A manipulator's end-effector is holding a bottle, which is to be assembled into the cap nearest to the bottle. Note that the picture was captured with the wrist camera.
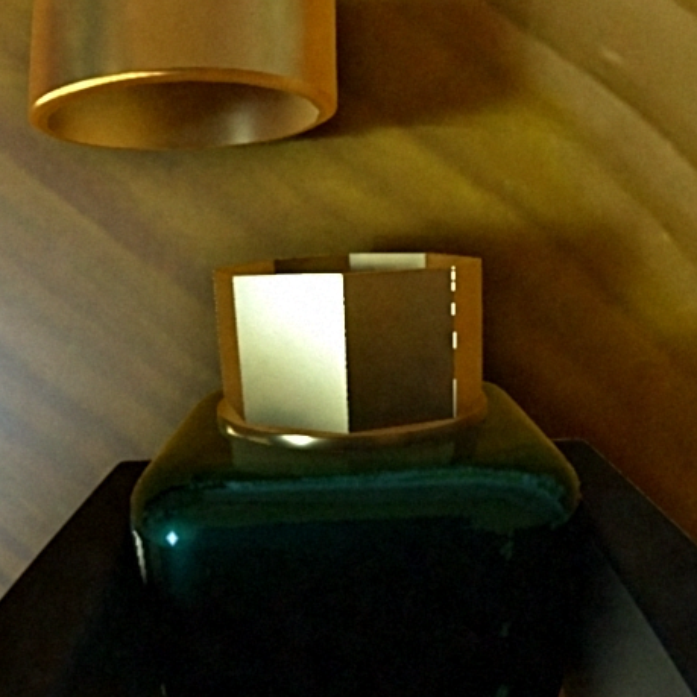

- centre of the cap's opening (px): x=182, y=120
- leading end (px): x=346, y=258
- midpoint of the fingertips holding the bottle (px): x=332, y=487
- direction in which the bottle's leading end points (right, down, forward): [-0.03, -0.96, -0.29]
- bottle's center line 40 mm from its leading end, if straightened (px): x=355, y=645
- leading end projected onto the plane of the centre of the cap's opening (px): x=343, y=107
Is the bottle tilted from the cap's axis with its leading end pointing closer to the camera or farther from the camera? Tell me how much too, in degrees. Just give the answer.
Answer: closer, 5°
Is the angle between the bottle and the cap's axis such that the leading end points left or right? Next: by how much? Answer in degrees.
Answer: left, 1°
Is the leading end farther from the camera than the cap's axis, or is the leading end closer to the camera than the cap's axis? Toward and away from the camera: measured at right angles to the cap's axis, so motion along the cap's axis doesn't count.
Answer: closer
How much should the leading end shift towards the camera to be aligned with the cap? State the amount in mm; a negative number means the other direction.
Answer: -3.2
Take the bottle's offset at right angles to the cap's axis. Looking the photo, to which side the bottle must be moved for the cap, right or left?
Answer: Left
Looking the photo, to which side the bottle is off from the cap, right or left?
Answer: Right
